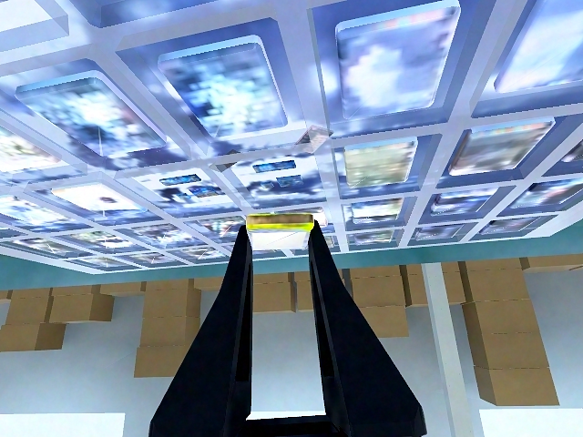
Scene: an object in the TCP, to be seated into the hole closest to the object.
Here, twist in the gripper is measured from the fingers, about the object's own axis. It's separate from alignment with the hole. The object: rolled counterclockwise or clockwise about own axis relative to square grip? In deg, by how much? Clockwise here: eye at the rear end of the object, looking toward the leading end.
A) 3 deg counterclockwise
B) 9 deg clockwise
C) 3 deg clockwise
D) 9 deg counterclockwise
C
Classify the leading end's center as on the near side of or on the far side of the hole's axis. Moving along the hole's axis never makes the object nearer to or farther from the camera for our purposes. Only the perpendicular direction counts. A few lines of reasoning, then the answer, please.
Leading end at (279, 227), hole at (278, 185)
Gap along the axis ≈ 15.8 mm
Pushed straight in, it lands at (278, 193)
Its miss has a component of 8.2 px to the far side
Scale that way ≈ 0.98 px/mm
Offset = 8.2 / 0.98 = 8.4 mm
So: Far side
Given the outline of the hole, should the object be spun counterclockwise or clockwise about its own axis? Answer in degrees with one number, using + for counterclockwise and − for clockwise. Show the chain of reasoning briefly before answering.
Across its leading end, its midline runs from (248, 228) to (309, 226)
Matched to the hole, that would run from (249, 230) to (309, 223)
So it's rolled about 15° clockwise
So: 15
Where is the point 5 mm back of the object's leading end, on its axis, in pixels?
(279, 238)
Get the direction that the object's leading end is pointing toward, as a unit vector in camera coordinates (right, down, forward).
[-0.05, -0.93, 0.37]
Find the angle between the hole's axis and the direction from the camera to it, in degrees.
64
